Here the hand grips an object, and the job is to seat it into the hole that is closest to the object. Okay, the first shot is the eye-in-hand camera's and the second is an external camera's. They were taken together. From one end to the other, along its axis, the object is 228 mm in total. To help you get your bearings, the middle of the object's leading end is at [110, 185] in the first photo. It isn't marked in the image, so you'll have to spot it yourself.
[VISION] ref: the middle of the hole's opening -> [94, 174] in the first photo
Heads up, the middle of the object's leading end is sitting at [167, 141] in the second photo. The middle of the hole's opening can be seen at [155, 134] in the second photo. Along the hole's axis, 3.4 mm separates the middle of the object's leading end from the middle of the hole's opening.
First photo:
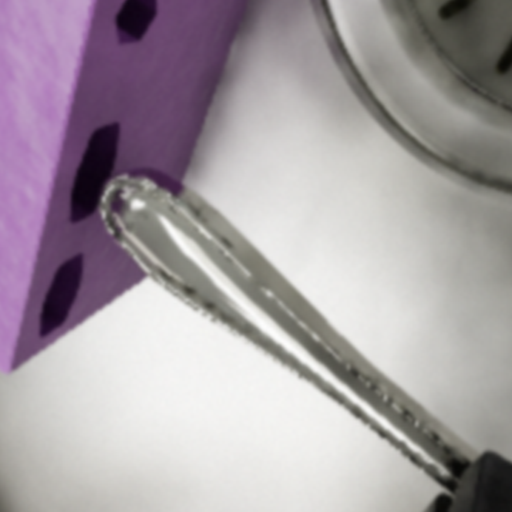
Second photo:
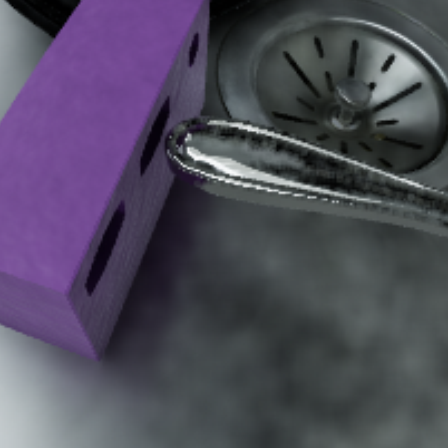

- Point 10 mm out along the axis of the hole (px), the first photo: [138, 201]
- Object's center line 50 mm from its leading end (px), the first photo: [304, 342]
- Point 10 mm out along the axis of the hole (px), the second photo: [193, 144]
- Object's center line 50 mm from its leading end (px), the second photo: [365, 190]
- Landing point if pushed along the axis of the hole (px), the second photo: [154, 138]
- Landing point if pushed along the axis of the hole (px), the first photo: [95, 176]
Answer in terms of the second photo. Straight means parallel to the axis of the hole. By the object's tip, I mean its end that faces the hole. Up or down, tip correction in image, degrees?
Up 2°
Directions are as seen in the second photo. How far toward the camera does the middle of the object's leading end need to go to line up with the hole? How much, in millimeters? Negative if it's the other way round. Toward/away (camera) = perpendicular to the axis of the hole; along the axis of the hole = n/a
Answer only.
0.1
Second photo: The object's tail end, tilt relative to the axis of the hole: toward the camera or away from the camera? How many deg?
Toward, 8°
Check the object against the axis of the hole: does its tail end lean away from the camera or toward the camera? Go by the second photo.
Toward
